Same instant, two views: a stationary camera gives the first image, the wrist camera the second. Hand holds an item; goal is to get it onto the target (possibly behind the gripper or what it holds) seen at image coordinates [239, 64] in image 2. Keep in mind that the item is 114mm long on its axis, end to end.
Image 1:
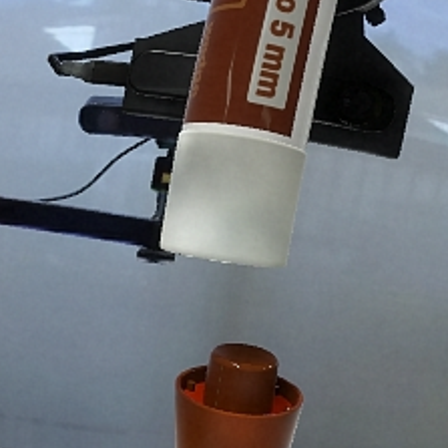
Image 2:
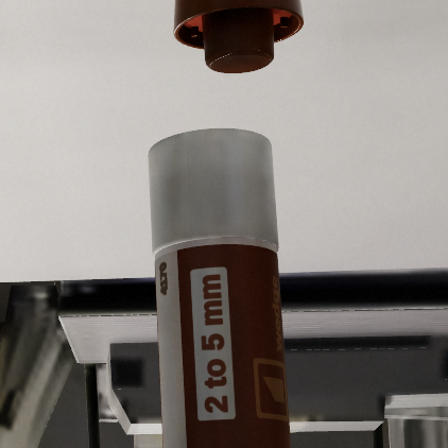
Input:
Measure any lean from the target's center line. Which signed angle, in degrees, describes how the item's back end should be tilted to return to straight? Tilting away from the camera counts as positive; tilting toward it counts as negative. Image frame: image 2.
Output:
+5°
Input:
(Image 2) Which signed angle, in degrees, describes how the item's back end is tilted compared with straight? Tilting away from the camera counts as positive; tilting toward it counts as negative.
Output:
-5°
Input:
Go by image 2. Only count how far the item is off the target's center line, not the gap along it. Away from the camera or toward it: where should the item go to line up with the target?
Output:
Away from it
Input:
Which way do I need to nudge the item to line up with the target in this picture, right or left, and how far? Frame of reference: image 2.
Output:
Right, 5 mm
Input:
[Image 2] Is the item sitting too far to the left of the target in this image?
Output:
Yes
